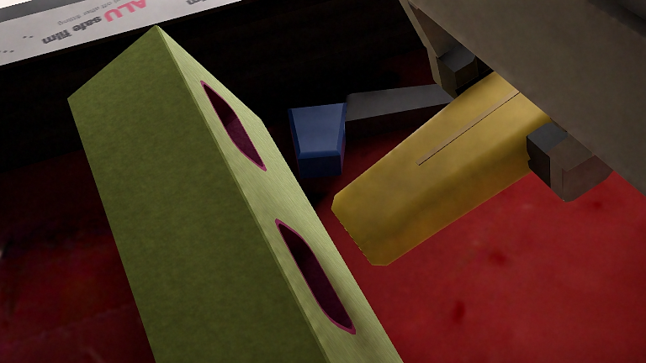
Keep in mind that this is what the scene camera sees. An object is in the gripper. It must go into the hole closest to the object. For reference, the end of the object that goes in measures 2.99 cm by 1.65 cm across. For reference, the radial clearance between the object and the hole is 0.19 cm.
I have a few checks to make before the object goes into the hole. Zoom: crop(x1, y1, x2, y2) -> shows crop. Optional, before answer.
crop(270, 13, 620, 363)
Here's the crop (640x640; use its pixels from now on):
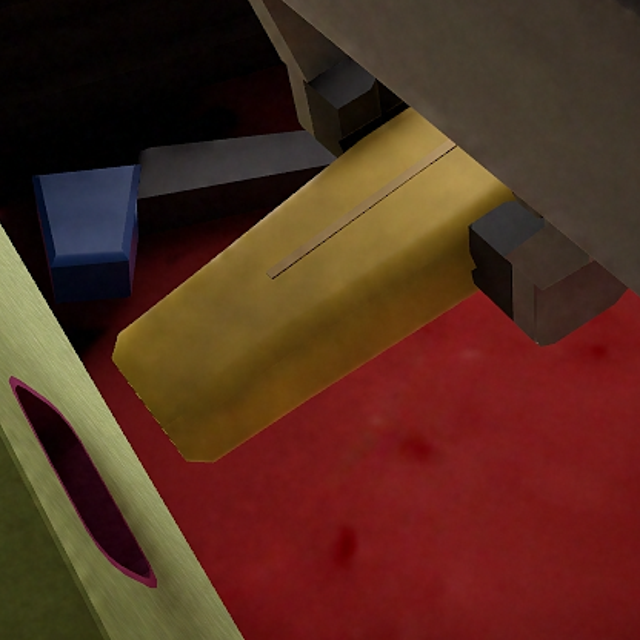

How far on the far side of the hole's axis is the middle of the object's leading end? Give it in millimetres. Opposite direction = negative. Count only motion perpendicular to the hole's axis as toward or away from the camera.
+14.7

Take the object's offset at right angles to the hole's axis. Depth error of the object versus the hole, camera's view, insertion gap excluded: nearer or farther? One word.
farther

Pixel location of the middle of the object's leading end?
(147, 408)

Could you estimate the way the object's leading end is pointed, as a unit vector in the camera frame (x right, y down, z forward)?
[-0.81, 0.58, -0.02]

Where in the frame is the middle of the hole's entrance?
(81, 479)

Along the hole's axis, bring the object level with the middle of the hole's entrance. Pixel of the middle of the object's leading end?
(88, 452)

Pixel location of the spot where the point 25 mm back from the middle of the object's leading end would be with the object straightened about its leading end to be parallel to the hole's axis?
(273, 315)

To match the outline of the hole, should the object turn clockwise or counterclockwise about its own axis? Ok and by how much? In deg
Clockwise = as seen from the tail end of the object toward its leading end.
counterclockwise, 13°

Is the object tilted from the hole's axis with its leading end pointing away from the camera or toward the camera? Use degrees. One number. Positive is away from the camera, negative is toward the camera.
-9

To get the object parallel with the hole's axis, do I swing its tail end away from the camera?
no
